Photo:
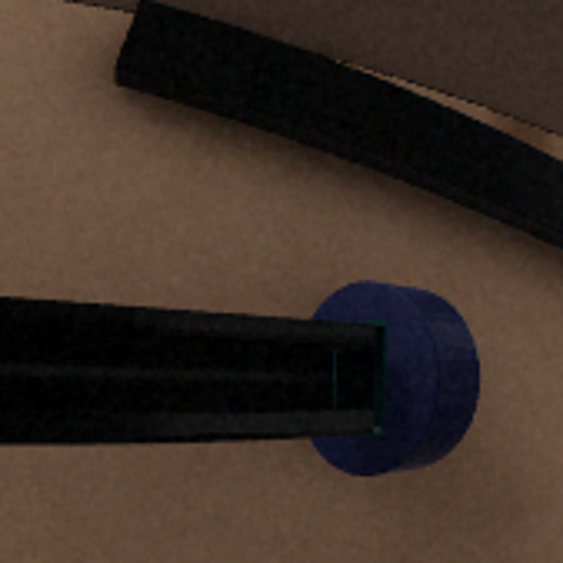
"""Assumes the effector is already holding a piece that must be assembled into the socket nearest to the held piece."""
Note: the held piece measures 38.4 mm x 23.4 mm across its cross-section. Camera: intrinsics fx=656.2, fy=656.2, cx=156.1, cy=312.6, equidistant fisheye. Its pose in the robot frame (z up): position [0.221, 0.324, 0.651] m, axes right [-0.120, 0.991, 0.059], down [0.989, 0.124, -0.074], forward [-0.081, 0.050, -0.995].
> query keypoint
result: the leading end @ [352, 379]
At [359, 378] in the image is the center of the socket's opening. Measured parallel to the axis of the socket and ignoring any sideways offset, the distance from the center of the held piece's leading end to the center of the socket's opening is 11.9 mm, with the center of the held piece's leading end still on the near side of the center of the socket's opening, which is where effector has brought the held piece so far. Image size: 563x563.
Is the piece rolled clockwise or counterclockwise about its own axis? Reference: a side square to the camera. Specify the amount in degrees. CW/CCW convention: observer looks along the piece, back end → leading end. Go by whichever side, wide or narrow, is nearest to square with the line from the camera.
counterclockwise, 1°

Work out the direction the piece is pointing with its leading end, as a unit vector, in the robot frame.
[-0.08, 0.93, -0.37]

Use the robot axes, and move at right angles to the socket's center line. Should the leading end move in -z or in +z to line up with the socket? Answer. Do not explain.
-z

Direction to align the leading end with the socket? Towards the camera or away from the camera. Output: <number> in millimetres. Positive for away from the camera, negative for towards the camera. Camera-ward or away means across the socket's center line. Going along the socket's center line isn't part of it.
8

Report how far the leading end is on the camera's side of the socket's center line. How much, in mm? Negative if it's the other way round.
8

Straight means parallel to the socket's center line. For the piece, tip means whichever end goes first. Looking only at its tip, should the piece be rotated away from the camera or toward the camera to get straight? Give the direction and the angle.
Away from the camera, 5°

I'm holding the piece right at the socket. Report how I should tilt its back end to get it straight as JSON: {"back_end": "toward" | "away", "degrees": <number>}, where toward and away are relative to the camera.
{"back_end": "toward", "degrees": 5}

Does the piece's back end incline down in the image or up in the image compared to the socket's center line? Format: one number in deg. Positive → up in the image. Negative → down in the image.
0

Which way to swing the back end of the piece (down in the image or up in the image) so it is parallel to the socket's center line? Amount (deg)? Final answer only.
0°

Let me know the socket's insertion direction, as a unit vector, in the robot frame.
[-0.08, 0.89, -0.45]

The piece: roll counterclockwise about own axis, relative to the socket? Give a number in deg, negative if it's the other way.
2

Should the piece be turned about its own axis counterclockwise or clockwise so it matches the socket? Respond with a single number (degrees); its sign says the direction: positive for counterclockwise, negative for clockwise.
-2
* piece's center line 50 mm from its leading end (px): [234, 378]
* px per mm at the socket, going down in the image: 2.6
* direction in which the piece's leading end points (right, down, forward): [0.91, 0.06, 0.42]
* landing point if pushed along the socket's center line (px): [374, 380]
